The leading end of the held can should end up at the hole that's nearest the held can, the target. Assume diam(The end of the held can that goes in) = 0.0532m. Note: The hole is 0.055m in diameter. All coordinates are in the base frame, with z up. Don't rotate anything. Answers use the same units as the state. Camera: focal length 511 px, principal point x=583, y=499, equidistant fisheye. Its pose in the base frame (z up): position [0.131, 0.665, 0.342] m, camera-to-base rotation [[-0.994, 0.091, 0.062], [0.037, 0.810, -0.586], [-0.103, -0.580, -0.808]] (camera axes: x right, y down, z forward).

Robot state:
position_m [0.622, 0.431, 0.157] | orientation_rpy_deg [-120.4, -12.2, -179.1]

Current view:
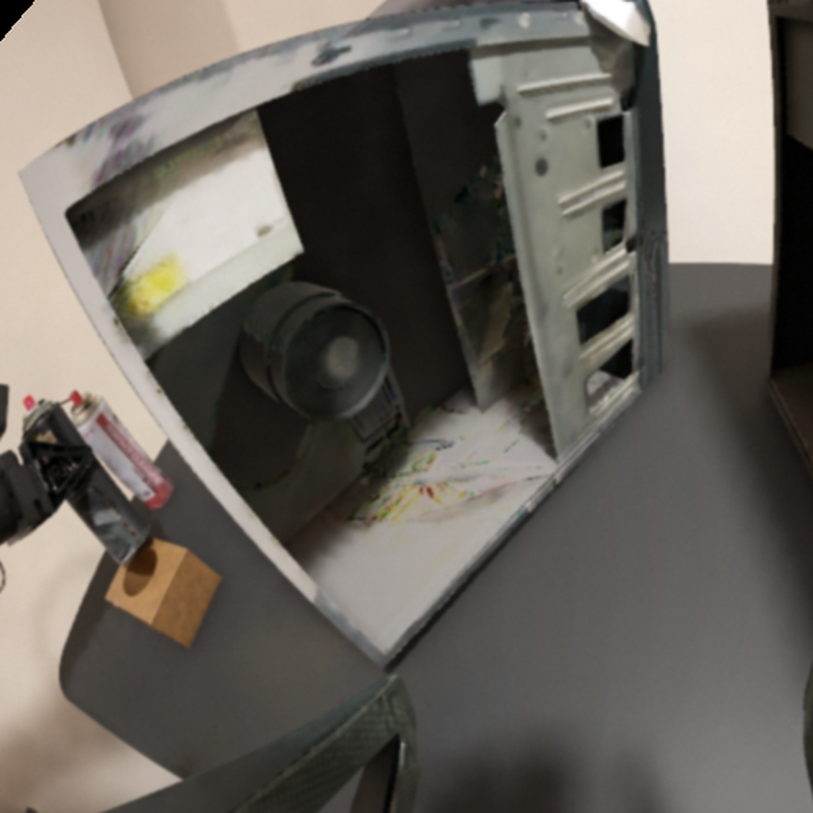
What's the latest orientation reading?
[-120.4, -12.2, -179.1]
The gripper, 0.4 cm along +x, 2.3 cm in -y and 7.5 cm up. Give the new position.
[0.626, 0.408, 0.232]
